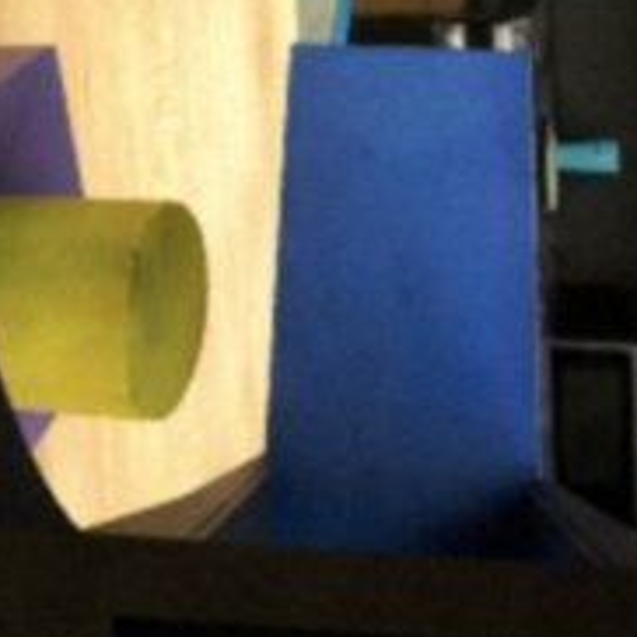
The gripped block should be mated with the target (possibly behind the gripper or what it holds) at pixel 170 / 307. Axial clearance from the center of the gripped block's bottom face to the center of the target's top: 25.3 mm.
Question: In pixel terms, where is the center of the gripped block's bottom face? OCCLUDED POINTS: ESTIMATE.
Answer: (295, 312)
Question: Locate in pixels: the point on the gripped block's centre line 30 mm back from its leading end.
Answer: (470, 321)
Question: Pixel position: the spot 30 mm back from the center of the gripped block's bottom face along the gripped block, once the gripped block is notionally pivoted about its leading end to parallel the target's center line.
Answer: (469, 322)
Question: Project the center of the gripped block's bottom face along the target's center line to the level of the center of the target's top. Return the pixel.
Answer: (160, 305)
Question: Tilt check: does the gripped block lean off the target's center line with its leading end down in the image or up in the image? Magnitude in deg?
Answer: 0°
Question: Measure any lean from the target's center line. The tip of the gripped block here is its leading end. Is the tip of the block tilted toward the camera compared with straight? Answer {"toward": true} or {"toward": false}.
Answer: {"toward": true}
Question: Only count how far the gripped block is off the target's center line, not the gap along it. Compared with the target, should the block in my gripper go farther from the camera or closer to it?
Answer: It should go farther from the camera.
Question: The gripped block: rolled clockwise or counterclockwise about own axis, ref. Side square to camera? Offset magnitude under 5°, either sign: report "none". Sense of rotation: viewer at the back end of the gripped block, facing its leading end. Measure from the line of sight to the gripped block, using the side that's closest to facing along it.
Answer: none
